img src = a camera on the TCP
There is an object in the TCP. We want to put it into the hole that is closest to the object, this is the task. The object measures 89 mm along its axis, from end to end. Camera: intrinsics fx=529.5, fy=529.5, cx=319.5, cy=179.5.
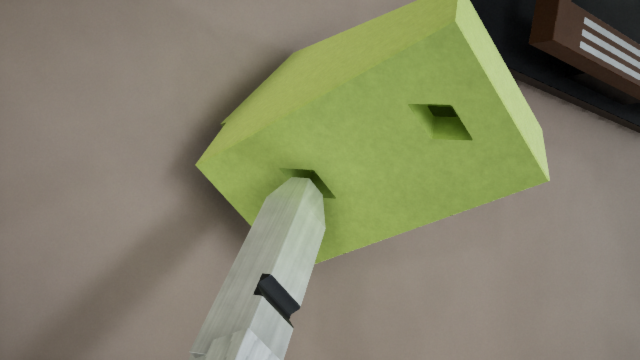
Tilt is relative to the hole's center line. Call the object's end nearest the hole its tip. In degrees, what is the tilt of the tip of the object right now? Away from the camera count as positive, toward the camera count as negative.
+3°
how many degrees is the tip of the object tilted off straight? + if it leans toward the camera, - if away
-3°
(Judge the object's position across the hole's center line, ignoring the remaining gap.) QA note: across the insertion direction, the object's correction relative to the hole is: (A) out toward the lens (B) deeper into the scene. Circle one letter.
B
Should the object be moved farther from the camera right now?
Yes
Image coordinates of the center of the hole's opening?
[307, 183]
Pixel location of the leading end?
[307, 185]
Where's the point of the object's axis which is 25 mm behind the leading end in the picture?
[282, 247]
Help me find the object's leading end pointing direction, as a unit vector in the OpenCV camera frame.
[0.21, -0.56, 0.80]
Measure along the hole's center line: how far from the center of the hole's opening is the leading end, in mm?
3.0 mm
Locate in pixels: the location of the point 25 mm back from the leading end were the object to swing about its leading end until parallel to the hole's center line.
[279, 250]
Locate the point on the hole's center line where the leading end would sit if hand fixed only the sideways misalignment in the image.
[305, 190]
